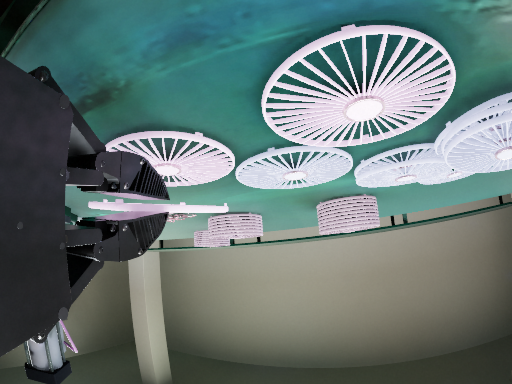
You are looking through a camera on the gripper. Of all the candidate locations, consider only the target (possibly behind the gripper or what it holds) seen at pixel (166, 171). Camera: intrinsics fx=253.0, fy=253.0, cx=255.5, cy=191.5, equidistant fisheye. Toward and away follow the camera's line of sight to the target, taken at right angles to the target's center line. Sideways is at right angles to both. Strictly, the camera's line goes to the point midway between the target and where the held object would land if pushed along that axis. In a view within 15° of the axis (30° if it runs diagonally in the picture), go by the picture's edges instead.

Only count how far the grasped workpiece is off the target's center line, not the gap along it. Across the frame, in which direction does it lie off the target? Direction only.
left
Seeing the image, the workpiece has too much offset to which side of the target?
The left
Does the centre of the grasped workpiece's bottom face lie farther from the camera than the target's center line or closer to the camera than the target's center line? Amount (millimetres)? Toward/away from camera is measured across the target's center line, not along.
Can't tell exactly from this view: somewhere between 8.0 mm closer and 6.0 mm farther. I'd look again from closer, or from another side.
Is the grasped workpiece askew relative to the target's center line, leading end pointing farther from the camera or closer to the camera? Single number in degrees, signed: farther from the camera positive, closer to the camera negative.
-12
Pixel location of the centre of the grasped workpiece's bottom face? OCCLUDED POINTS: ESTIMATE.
(158, 201)
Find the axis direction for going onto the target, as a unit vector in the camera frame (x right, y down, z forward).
[-0.07, -0.97, 0.24]
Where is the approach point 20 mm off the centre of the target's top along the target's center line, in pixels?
(165, 190)
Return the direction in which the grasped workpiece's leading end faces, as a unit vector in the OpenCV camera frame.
[0.02, -1.00, 0.06]
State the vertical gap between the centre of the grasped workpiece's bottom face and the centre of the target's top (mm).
30.6 mm
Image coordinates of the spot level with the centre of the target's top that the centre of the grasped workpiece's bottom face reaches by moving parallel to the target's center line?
(159, 172)
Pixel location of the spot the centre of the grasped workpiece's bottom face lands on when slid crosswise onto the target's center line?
(165, 200)
